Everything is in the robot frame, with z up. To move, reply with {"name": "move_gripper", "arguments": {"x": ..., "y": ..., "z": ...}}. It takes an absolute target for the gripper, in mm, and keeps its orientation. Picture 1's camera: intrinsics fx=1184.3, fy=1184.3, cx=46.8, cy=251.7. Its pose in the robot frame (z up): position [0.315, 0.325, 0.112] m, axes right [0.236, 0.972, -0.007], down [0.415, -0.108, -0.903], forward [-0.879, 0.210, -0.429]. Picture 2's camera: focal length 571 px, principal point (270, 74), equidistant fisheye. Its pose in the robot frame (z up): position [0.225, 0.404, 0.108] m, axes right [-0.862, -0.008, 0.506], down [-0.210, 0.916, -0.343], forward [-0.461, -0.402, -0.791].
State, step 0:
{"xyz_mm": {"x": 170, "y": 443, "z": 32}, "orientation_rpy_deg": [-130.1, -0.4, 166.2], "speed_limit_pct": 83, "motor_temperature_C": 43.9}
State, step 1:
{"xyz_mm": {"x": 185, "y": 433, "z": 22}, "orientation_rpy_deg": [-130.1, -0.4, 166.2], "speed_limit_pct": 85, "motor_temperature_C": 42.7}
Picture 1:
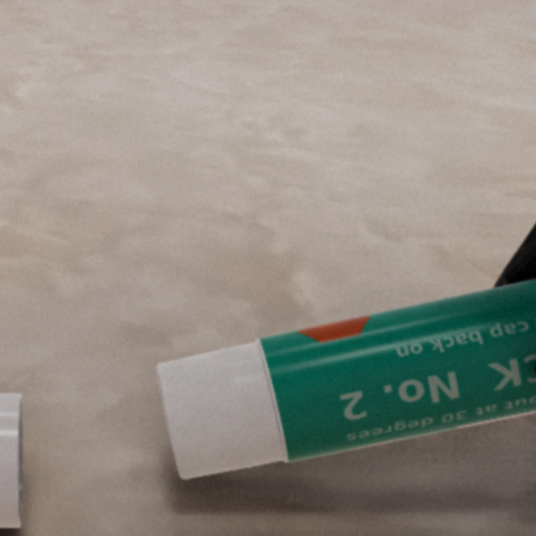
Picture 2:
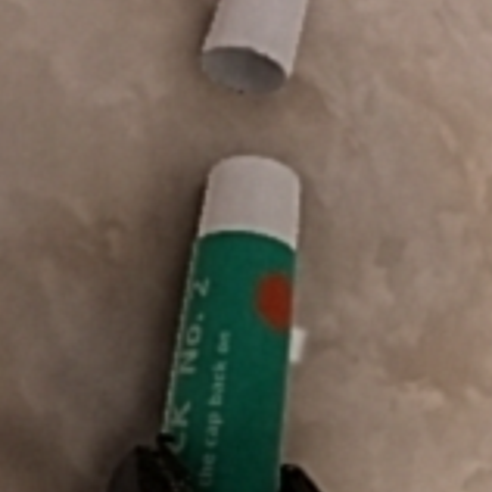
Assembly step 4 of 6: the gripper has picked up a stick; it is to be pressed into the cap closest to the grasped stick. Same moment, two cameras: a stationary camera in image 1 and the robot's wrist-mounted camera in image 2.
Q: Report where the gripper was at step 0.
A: {"x": 170, "y": 443, "z": 32}
